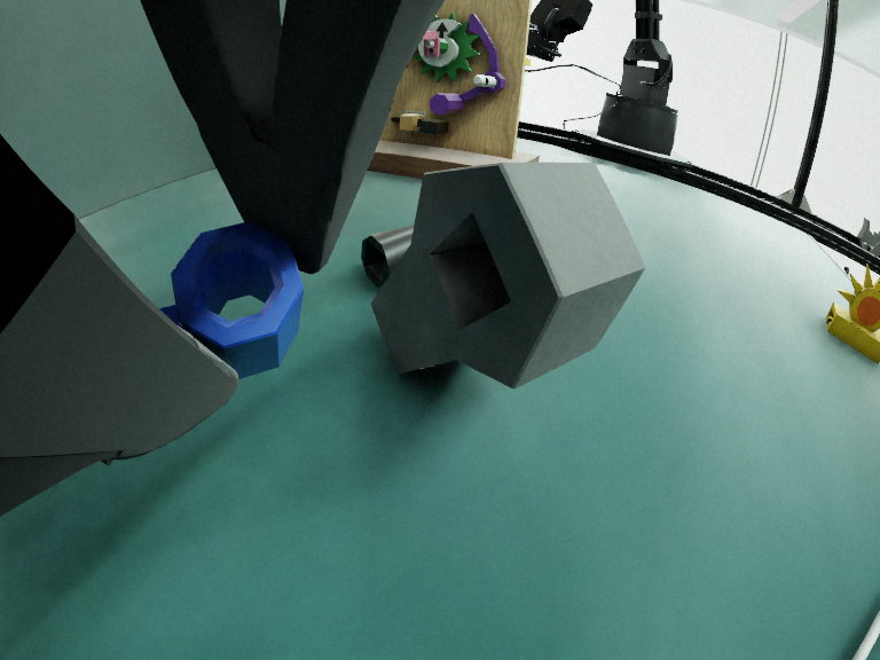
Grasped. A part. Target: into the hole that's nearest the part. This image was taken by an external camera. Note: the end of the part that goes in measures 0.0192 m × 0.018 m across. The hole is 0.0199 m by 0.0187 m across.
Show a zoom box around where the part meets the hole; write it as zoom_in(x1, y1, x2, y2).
zoom_in(110, 20, 580, 490)
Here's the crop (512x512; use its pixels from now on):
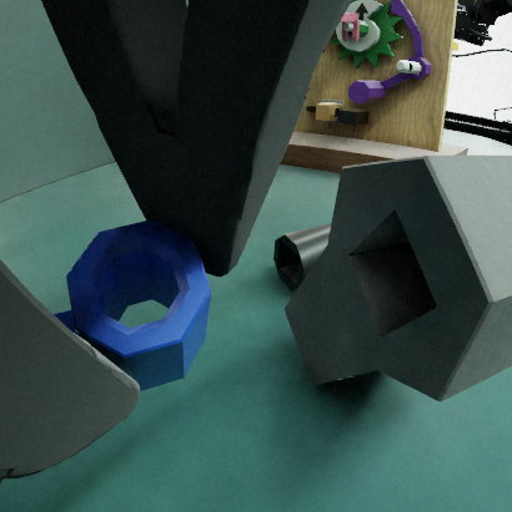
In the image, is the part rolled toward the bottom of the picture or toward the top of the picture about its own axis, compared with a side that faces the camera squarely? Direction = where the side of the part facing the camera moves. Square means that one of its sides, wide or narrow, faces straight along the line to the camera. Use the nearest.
up
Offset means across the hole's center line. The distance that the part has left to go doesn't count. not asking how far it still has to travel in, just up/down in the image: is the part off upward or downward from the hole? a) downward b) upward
b
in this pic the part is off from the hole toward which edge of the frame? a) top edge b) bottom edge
a
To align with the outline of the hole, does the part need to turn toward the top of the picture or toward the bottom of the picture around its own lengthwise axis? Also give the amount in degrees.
down, 4.9°
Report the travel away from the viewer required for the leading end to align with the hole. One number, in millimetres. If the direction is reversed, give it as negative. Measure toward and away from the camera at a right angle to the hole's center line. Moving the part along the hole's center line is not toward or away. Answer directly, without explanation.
3
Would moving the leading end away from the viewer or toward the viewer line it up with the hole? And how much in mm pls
away, 3 mm
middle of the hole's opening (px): (387, 277)
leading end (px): (200, 296)
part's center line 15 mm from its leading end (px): (104, 322)
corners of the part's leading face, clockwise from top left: (194, 232), (214, 301), (207, 348), (190, 292)
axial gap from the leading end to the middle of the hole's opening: 35 mm
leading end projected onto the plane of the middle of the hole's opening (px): (389, 251)
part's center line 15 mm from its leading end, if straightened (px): (104, 323)
